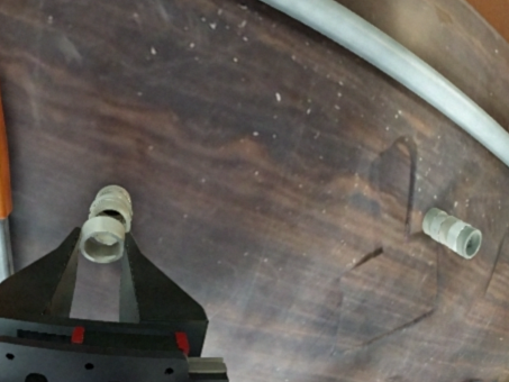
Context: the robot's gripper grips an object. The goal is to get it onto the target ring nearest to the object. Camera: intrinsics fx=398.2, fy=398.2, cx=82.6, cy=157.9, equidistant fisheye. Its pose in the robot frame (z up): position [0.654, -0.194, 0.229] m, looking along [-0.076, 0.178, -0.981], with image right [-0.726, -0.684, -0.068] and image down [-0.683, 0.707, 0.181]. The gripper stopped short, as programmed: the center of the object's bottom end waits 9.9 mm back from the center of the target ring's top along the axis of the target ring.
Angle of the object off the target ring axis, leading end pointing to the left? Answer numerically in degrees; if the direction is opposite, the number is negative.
-2
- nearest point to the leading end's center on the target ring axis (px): (109, 232)
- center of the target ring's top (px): (109, 225)
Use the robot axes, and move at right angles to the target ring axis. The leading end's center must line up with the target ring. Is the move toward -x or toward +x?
-x
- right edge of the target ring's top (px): (130, 225)
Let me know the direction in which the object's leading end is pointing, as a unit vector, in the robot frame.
[0.23, -0.30, -0.93]
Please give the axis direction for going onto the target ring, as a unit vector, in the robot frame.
[0.00, 0.00, -1.00]
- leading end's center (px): (103, 232)
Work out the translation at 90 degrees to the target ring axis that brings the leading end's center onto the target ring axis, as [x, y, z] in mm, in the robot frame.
[-2.0, -2.0, 0.0]
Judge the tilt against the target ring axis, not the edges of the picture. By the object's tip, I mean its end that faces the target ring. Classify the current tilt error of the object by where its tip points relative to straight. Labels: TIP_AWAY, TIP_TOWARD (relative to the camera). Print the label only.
TIP_TOWARD
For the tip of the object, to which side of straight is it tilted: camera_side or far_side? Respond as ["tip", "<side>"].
["tip", "camera_side"]
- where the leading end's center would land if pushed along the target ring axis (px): (104, 225)
